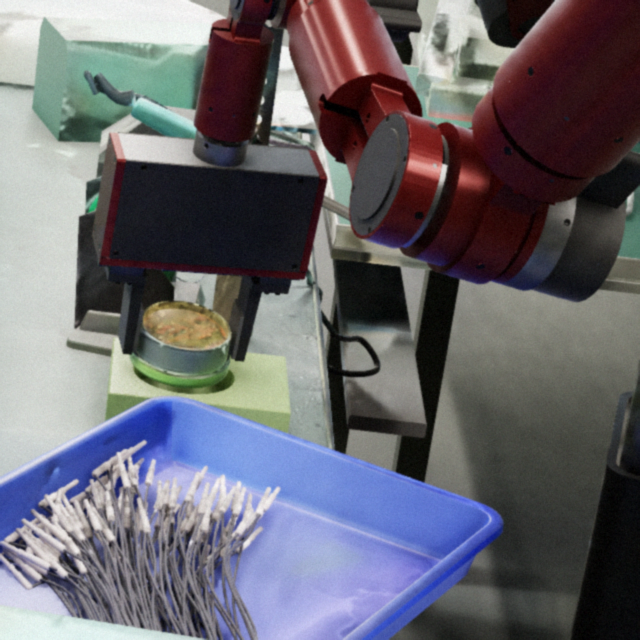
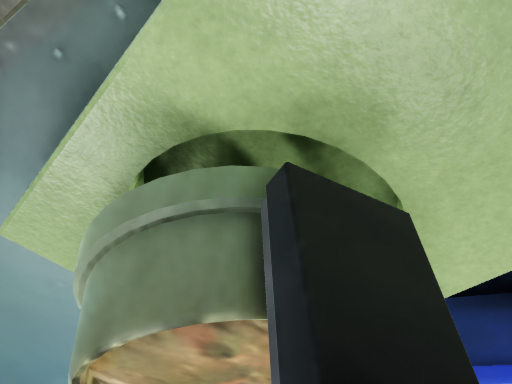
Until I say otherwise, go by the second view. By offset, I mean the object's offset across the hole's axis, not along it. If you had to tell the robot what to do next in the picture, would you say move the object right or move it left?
I'd say move it right.

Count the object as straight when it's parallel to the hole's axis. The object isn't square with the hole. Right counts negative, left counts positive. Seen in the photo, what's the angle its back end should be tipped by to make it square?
10°

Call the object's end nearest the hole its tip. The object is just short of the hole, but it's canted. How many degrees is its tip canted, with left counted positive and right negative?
+10°

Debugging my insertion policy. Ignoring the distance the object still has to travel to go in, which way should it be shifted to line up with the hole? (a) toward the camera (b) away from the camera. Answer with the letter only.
a

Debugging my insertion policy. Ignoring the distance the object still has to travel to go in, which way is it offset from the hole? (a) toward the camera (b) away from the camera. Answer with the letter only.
b

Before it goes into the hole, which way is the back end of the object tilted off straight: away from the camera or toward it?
The back end is tilted 3° away from the camera.

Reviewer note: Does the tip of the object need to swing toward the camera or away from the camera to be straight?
The tip needs to swing 3° away from the camera.
